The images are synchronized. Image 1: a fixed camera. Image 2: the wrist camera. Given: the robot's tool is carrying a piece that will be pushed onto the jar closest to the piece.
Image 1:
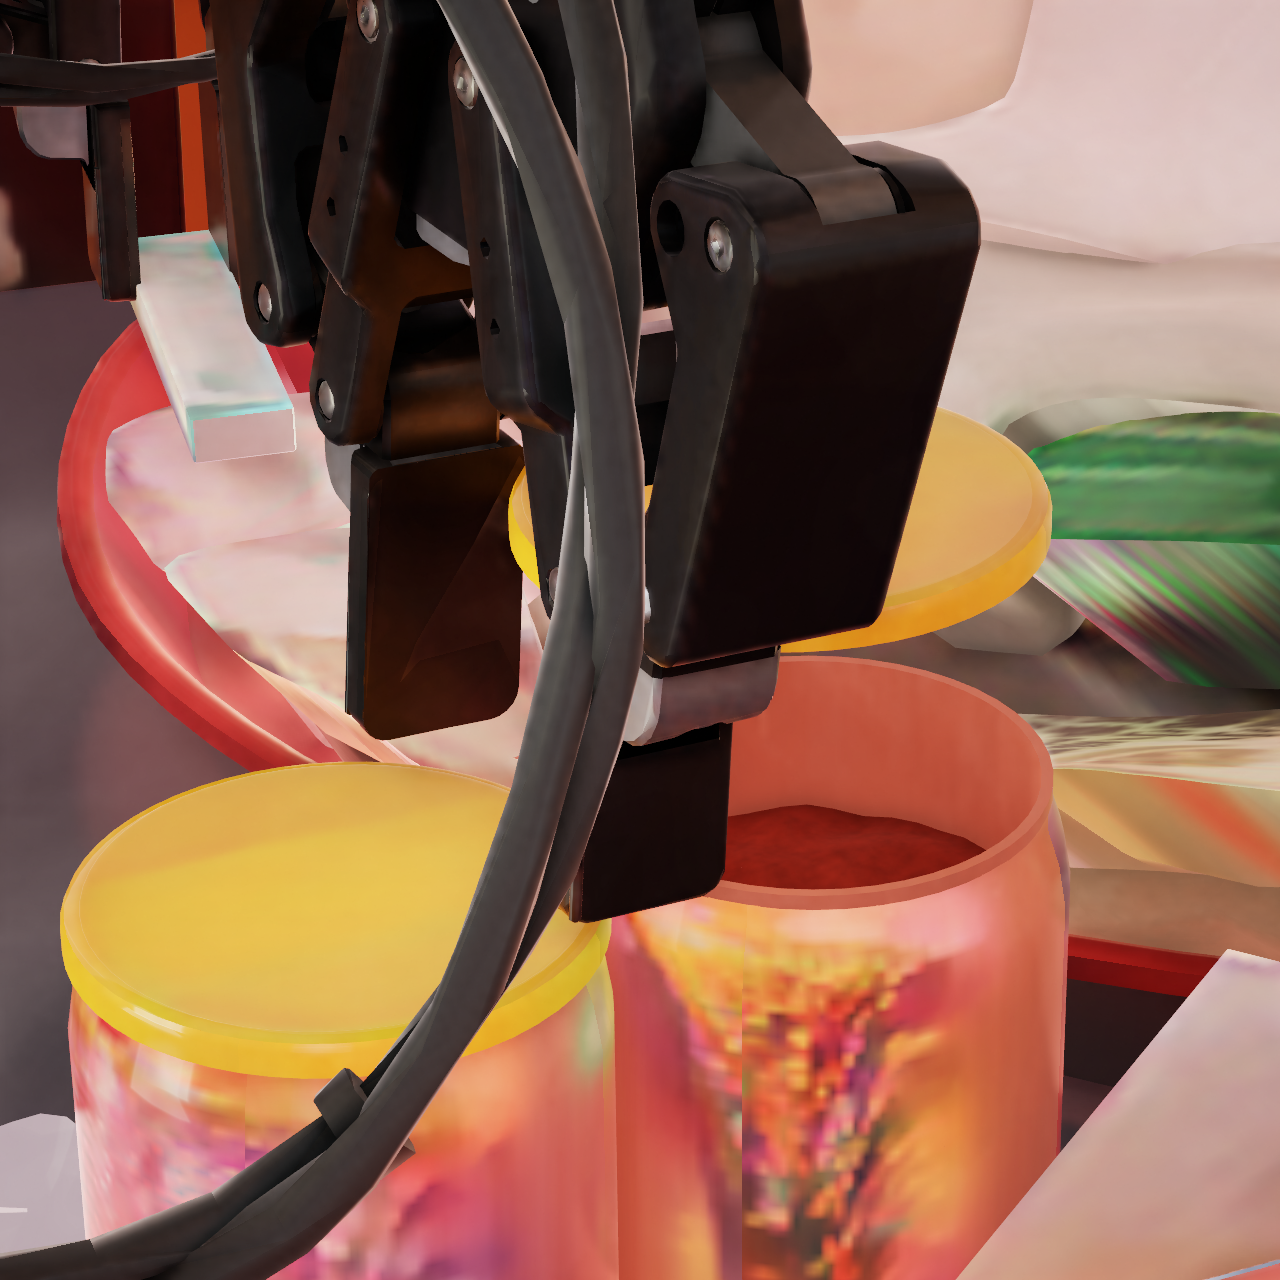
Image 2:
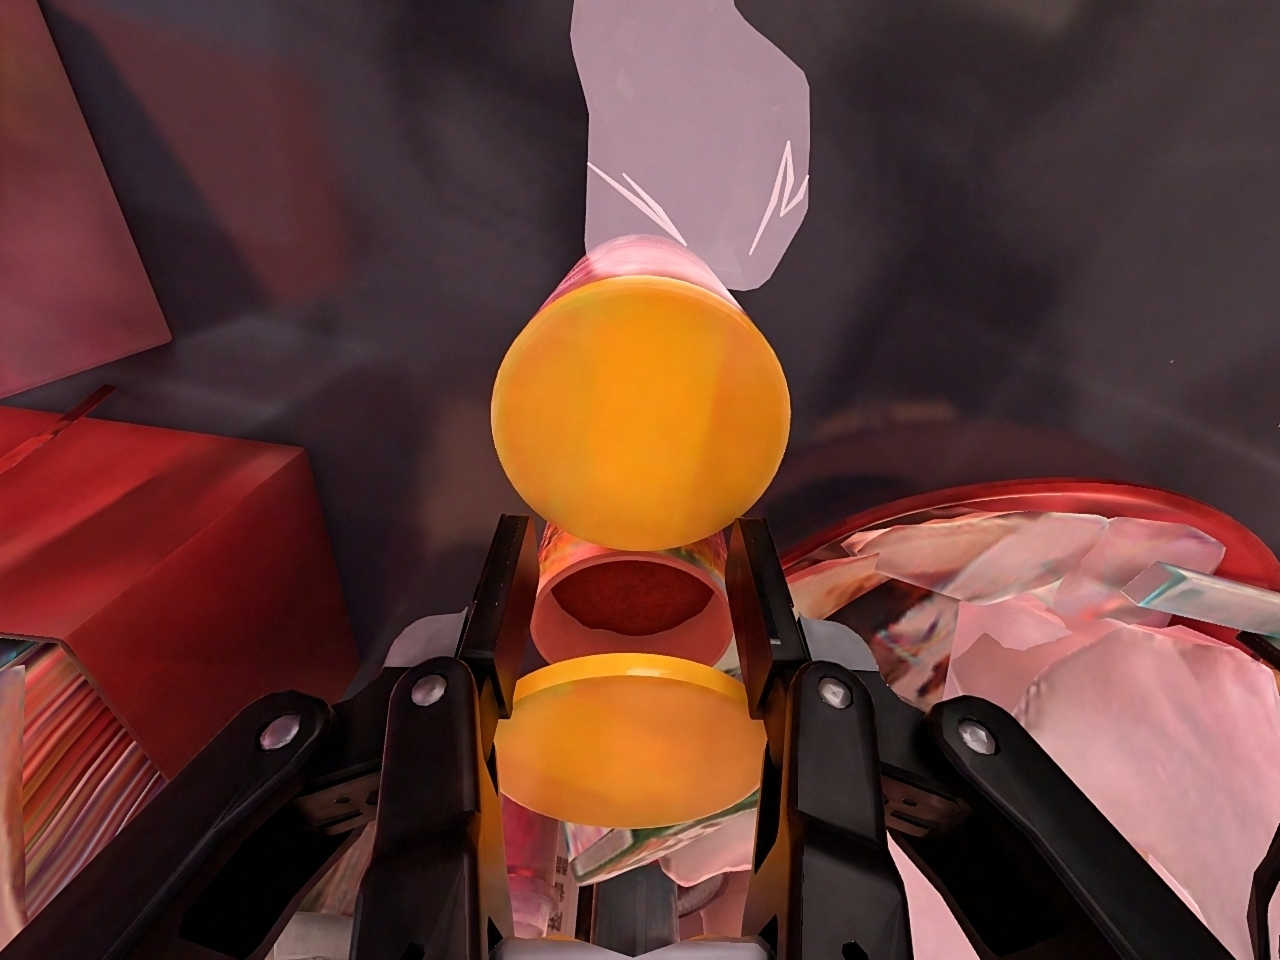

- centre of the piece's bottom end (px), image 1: (779, 526)
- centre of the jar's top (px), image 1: (810, 770)
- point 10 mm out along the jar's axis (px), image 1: (811, 701)
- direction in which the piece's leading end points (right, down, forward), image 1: [0.02, 0.89, 0.46]
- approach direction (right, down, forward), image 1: [0.01, 0.88, 0.47]
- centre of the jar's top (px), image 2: (632, 632)
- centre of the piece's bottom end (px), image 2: (628, 744)
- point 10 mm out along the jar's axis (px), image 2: (631, 661)
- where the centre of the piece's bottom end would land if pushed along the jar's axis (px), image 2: (631, 621)
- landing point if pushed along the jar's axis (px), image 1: (779, 780)
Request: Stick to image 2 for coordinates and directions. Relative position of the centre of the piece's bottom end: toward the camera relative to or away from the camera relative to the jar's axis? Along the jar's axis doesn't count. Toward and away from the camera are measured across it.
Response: toward
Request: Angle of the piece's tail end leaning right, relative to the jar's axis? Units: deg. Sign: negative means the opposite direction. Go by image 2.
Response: +1
